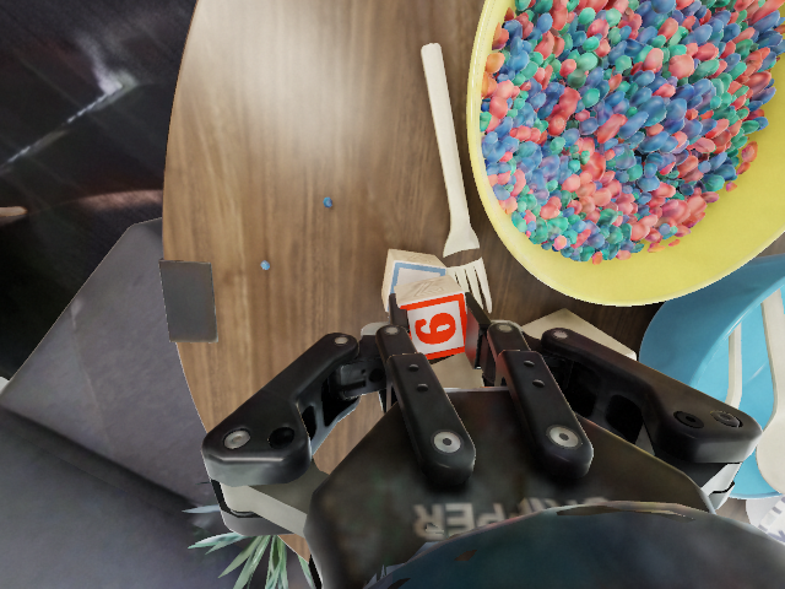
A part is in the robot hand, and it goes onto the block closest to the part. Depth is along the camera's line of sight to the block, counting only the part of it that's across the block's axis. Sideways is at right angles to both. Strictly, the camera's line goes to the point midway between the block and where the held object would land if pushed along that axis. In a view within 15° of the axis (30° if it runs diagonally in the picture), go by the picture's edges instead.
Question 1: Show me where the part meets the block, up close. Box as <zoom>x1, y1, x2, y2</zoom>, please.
<zoom>330, 220, 470, 360</zoom>
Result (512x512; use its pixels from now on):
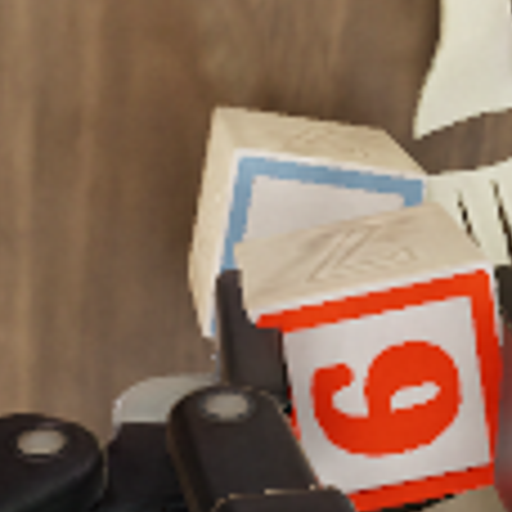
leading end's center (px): (352, 318)
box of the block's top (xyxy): [207, 154, 428, 358]
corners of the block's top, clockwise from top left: (239, 154), (428, 180), (388, 358), (207, 338)
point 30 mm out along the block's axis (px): (361, 337)
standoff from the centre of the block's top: 0.008 m
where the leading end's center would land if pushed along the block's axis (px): (341, 299)
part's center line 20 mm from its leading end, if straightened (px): (385, 375)

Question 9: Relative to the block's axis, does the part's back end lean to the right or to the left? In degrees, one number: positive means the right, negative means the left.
-2.0

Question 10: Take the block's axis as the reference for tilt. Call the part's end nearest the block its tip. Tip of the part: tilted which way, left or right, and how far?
2.0° to the right

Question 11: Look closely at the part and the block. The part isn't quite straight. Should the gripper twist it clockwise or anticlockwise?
clockwise

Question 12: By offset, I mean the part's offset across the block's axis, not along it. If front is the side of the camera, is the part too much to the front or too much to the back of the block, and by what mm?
Too much to the back, 8 mm.

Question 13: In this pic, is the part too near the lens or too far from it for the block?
Too far

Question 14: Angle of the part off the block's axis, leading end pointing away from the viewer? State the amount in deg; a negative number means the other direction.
3.6

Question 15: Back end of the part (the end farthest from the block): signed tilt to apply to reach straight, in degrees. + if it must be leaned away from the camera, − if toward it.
3.6°

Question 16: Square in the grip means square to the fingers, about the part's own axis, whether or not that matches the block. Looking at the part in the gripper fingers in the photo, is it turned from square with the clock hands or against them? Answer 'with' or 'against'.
against

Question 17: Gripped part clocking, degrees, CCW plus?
+11.2°
